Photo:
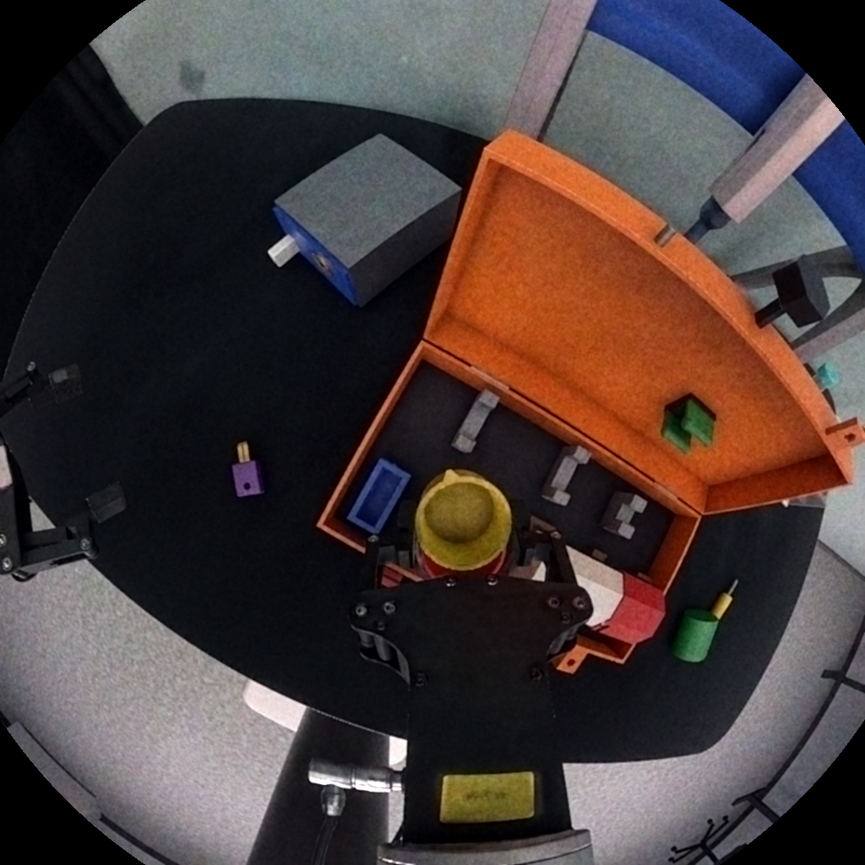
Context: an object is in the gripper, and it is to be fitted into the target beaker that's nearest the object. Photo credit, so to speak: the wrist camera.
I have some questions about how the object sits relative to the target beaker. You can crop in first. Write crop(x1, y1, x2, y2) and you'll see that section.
crop(340, 400, 580, 640)
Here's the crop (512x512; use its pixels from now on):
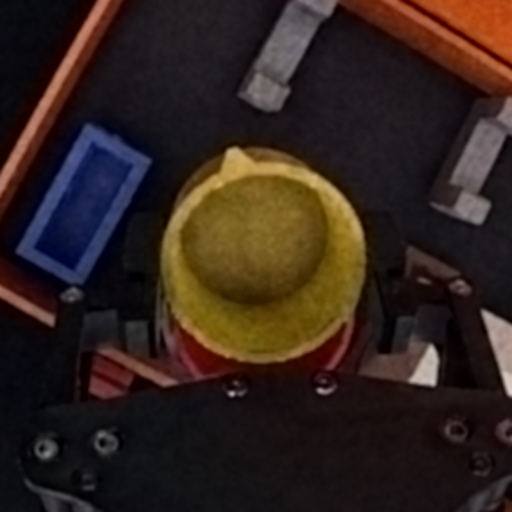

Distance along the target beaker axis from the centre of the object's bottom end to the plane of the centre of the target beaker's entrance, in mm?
9 mm

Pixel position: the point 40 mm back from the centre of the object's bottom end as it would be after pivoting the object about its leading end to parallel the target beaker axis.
(276, 256)

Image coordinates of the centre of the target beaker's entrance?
(264, 318)

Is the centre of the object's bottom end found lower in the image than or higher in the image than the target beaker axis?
higher

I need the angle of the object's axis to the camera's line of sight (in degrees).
11°

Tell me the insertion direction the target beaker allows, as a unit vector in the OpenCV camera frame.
[-0.06, 0.06, 1.00]

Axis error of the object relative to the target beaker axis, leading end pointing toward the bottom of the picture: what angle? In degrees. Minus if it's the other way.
-2

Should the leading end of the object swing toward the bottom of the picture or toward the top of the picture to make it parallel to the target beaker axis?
down

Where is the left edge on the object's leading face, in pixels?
(170, 231)

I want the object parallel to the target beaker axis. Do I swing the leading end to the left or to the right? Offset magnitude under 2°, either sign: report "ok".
left

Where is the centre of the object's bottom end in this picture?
(254, 231)

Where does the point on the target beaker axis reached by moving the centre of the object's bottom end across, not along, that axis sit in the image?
(269, 326)

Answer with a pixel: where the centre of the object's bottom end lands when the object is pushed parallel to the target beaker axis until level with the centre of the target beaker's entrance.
(250, 227)

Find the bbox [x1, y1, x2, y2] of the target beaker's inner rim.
[181, 237, 345, 396]

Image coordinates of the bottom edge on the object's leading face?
(253, 312)

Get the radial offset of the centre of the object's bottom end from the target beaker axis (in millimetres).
29 mm
